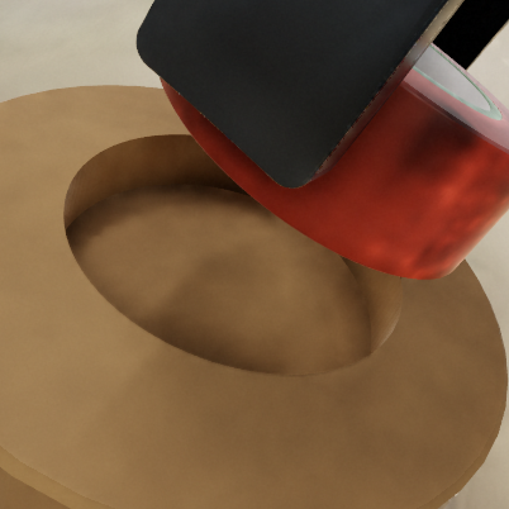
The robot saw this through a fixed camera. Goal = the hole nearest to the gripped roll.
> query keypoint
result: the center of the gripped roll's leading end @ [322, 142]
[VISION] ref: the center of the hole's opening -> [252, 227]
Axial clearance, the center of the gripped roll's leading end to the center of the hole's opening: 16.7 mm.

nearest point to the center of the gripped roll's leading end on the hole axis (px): [290, 139]
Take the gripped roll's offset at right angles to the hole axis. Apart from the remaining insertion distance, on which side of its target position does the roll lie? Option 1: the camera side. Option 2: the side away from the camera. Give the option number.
2
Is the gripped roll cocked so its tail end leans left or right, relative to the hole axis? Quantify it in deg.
right, 11.7 degrees
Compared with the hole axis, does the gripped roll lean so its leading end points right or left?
left
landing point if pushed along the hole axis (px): [282, 227]
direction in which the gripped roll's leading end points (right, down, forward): [-0.58, 0.72, 0.38]
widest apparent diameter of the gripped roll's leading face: 369 px
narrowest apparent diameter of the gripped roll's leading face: 136 px
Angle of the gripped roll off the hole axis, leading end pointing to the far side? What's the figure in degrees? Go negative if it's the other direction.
-2.7
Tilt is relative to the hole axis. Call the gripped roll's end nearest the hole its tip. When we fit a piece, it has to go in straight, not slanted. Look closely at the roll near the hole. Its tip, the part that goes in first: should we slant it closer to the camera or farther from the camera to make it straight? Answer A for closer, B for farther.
B
